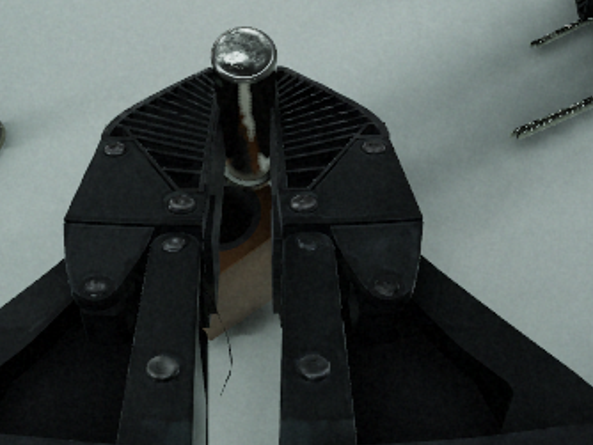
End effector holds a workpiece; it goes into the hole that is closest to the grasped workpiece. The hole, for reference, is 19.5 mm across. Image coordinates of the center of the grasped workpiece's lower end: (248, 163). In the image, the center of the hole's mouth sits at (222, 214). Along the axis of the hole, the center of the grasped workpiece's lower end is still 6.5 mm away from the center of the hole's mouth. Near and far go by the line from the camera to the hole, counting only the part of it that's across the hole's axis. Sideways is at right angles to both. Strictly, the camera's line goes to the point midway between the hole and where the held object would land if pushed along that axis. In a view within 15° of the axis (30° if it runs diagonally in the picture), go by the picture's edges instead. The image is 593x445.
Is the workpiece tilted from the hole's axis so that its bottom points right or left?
left
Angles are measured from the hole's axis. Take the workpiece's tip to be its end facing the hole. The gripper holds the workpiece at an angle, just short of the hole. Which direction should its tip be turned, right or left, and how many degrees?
Right, 8 degrees
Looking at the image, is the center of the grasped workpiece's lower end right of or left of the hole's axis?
right
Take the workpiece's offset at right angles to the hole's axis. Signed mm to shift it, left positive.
15.0 mm
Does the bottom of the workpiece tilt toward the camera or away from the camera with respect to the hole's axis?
away
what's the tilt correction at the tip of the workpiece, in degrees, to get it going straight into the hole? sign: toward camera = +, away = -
+15°
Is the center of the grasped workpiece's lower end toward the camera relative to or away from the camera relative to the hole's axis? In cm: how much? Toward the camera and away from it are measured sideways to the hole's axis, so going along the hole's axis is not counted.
away, 0.67 cm
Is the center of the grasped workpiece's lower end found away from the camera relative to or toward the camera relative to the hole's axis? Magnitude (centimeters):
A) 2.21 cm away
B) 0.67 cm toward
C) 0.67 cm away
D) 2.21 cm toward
C
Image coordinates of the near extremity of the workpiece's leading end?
(263, 187)
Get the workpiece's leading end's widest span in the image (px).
61 px
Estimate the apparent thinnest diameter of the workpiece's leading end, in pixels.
56 px
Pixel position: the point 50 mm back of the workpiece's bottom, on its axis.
(245, 84)
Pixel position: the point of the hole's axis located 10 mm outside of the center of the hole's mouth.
(211, 200)
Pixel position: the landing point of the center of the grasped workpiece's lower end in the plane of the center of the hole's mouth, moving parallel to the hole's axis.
(254, 173)
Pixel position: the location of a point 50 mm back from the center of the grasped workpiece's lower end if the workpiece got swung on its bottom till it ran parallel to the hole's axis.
(194, 60)
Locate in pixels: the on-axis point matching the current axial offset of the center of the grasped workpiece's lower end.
(215, 205)
